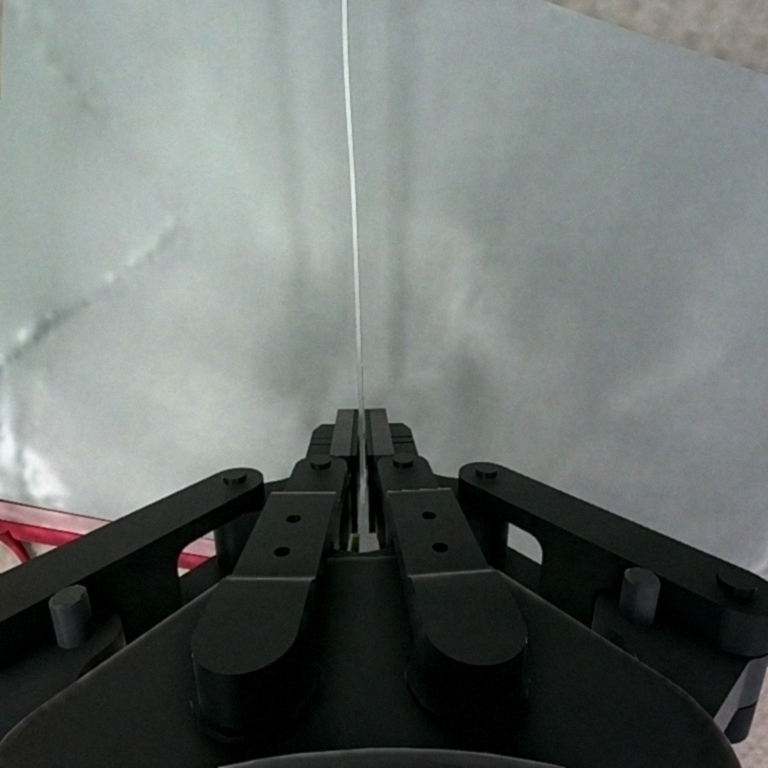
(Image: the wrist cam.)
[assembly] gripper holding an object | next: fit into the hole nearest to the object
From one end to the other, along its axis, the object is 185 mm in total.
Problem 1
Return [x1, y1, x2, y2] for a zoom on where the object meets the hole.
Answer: [220, 300, 500, 580]
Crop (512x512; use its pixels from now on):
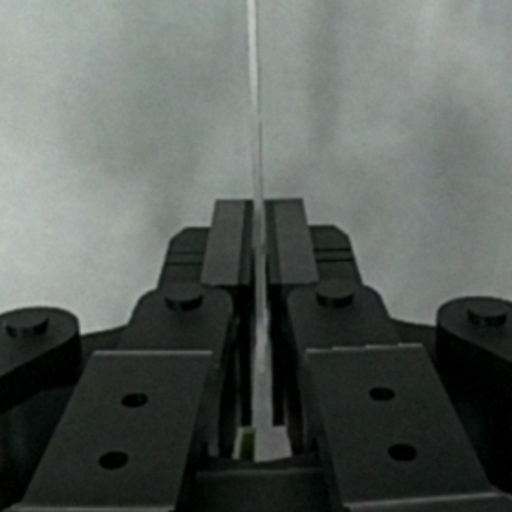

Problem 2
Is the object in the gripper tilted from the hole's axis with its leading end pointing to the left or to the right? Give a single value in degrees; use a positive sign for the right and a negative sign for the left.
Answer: 1

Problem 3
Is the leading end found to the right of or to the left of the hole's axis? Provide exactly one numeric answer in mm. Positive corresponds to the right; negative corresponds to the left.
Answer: 2.9

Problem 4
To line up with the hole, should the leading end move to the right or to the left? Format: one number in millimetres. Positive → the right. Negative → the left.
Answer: -2.9

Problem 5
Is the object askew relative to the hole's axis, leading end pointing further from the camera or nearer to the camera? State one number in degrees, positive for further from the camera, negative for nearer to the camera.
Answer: 0
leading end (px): (261, 368)
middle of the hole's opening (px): (246, 455)
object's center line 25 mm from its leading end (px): (257, 244)
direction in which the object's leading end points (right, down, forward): [0.01, 0.94, 0.33]
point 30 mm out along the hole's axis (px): (245, 315)
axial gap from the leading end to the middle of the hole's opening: 18.9 mm
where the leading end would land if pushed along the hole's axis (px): (262, 454)
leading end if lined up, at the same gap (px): (245, 369)
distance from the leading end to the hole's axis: 2.9 mm
